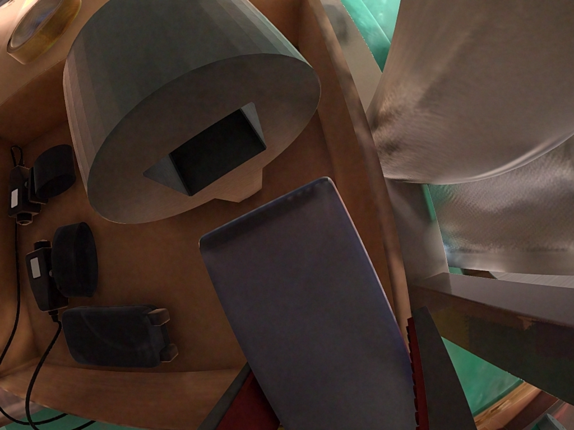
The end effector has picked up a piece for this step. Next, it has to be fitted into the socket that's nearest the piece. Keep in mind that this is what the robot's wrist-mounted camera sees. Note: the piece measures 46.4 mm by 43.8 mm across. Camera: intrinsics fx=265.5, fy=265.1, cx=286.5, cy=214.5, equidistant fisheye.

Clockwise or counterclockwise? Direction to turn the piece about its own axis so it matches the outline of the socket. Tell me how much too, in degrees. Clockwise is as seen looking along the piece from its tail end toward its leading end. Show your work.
Across its leading end, its midline runs from [225, 240] to [330, 189]
Matched to the socket, that would run from [222, 239] to [330, 191]
So it's rolled about 8° counterclockwise
So: clockwise, 8°

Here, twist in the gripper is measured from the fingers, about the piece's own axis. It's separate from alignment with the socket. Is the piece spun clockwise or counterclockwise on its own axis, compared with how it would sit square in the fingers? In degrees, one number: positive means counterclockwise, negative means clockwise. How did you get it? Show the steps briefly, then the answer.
Across its leading end, its midline runs from [225, 240] to [330, 189]
Square in the fingers, that would run from [232, 239] to [328, 187]
So it's rolled about 14° clockwise
So: -14

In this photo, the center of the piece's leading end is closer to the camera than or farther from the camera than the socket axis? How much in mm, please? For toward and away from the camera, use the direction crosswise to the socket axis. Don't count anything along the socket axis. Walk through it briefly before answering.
Leading end at [276, 215], socket at [214, 158]
Gap along the axis ≈ 33.5 mm
Pushed straight in, it lands at [231, 142]
Its miss has a component of 4.5 px closer to the camera
Scale that way ≈ 1.03 px/mm
Offset = 4.5 / 1.03 = 4.4 mm
So: closer, 4.4 mm

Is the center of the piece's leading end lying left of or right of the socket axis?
right

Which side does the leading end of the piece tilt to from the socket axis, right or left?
right

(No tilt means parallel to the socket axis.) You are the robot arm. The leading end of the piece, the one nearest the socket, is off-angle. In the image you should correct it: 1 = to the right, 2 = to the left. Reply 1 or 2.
2

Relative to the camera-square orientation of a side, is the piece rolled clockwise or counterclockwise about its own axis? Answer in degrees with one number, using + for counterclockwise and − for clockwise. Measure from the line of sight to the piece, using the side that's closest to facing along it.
10

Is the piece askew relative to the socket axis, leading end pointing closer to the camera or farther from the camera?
farther

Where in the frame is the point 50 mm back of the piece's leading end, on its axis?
[332, 341]

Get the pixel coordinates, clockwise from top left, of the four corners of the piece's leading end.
[194, 237], [327, 172], [332, 200], [245, 241]

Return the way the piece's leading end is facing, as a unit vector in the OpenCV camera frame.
[-0.40, -0.90, 0.19]

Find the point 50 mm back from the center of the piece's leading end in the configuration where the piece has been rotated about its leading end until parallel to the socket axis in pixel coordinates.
[347, 329]
